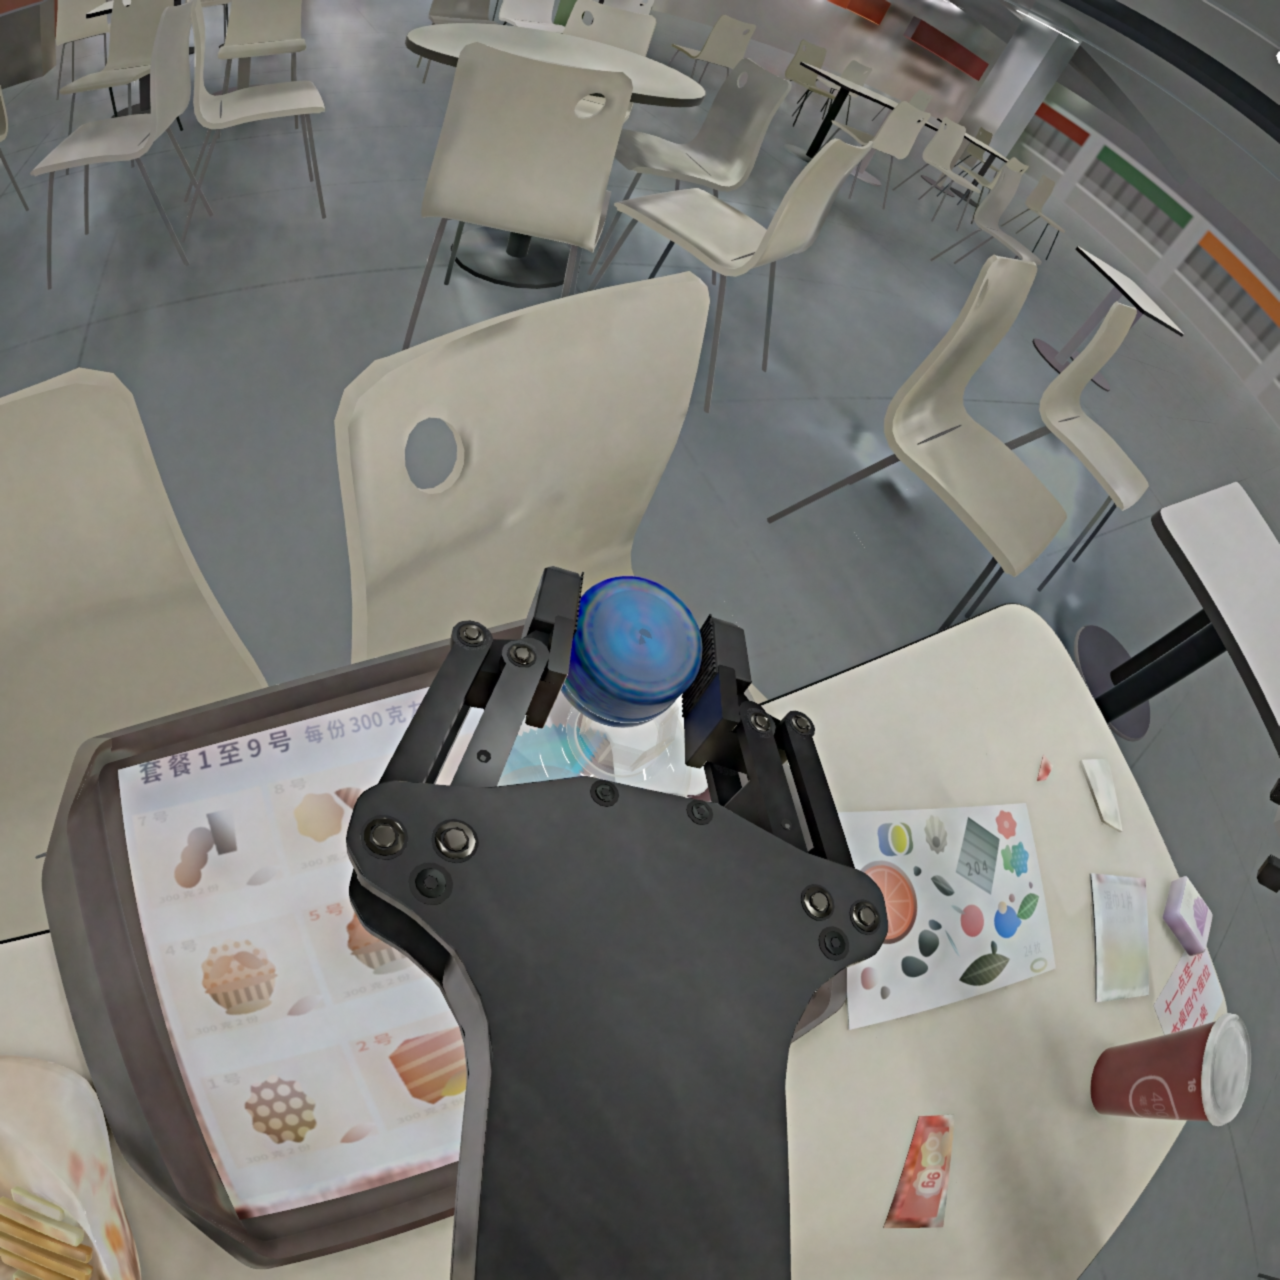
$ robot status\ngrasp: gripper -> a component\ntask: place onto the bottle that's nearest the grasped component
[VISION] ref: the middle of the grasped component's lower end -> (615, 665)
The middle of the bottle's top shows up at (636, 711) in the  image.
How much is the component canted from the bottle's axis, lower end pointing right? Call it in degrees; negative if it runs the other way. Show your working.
Lower end at (615, 665)
10 mm back along its center line: (629, 648)
If it were straight, that would be at (627, 645)
The difference has a component of 2.5 px right
At about 4.32 px/mm, that's 2.5 / 4.32 = 0.6 mm
Its tail end leans asin(0.6 / 10) = 3° that way, so its lower end points left
Answer: -3
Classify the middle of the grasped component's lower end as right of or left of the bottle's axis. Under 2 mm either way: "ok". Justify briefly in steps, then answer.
Lower end at (615, 665), bottle at (636, 711)
Gap along the axis ≈ 25.3 mm
Pushed straight on, it lands at (590, 707)
Its miss has a component of 46.2 px left
Scale that way ≈ 3.57 px/mm
Offset = 46.2 / 3.57 = 12.9 mm
Answer: left
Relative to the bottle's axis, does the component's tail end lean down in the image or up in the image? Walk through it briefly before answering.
Lower end at (615, 665)
10 mm back along its center line: (629, 648)
If it were straight, that would be at (627, 645)
The difference has a component of 2.3 px down in the image
At about 3.88 px/mm, that's 2.3 / 3.88 = 0.6 mm
Its tail end leans asin(0.6 / 10) = 3° that way, so its lower end points up in the image
Answer: down
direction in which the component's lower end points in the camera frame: [-0.36, 0.42, 0.84]
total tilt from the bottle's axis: 5°
